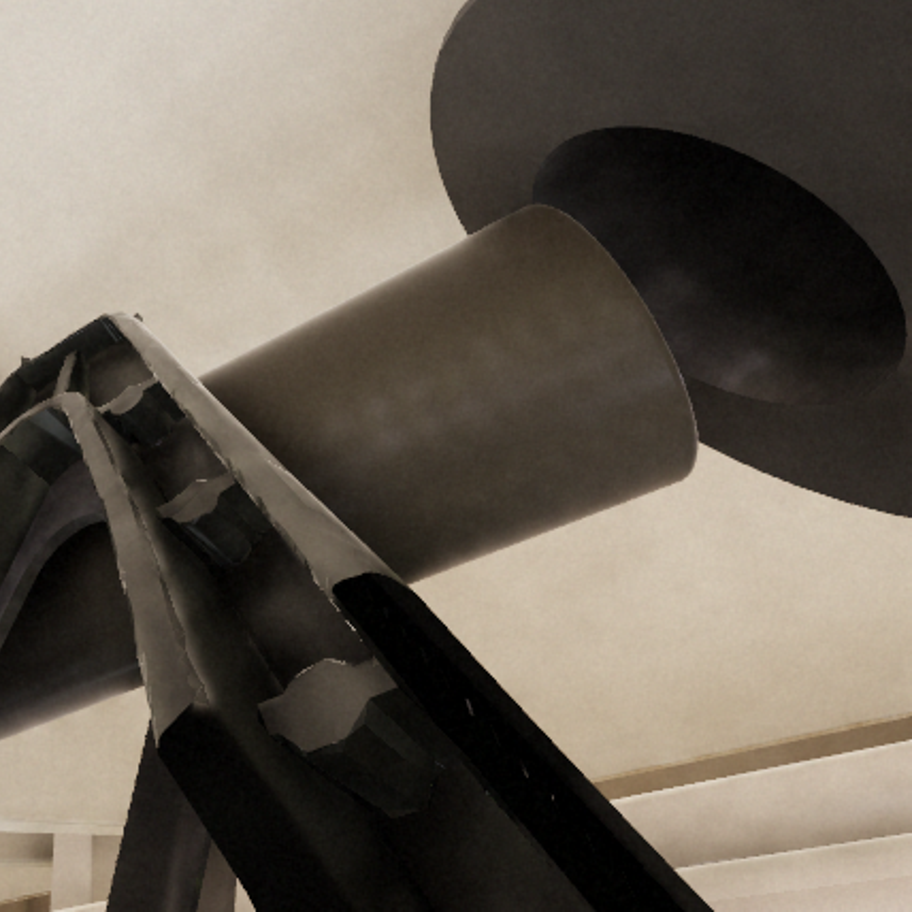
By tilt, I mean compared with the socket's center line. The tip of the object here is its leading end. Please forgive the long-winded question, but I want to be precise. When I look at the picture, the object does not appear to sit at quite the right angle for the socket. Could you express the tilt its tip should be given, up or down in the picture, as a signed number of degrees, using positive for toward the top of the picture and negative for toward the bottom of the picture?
+20°

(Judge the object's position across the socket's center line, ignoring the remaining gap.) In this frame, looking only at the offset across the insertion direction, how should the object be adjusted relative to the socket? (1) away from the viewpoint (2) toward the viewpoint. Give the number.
2

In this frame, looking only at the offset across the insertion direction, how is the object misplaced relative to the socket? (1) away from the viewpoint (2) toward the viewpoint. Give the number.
1

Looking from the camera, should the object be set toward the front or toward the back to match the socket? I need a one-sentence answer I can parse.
It should be set toward the front.

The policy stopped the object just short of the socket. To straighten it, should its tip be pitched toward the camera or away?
Its tip should be pitched away from the camera.

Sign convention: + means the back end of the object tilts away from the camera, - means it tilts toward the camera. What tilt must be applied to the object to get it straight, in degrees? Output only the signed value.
-7

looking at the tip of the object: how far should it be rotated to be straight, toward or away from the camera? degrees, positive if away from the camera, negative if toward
+7°
